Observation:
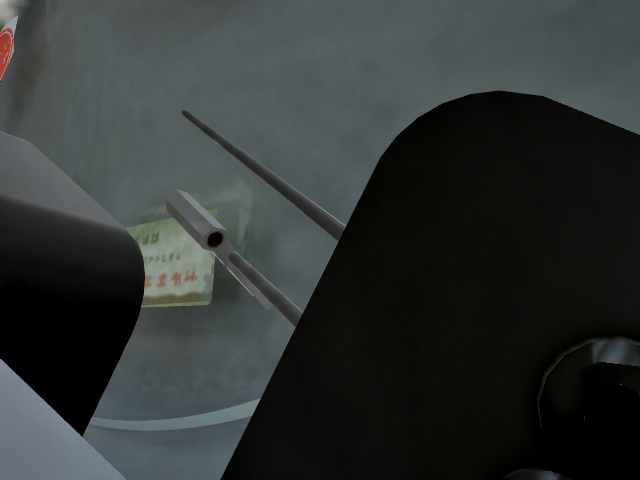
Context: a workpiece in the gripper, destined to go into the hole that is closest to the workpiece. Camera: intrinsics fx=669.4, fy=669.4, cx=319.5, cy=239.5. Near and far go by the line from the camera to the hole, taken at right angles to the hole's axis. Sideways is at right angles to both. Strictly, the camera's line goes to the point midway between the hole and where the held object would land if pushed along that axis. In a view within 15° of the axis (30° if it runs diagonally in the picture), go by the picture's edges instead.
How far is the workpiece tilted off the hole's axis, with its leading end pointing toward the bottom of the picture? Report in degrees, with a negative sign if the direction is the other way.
0.7
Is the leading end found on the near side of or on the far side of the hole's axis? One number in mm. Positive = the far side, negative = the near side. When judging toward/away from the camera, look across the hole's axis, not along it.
0
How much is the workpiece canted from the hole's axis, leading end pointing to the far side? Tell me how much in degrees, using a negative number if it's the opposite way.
12.7
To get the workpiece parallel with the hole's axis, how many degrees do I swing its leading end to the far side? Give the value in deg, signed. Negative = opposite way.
-12.7
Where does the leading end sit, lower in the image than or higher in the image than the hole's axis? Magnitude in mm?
0 mm
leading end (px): x=232, y=256
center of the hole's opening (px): x=215, y=239
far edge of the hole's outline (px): x=219, y=244
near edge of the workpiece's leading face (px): x=228, y=252
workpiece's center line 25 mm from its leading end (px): x=256, y=279
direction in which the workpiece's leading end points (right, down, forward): [-0.46, -0.31, 0.84]
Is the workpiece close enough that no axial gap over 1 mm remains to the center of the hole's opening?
no
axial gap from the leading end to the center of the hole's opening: 15 mm
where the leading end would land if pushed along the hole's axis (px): x=214, y=239
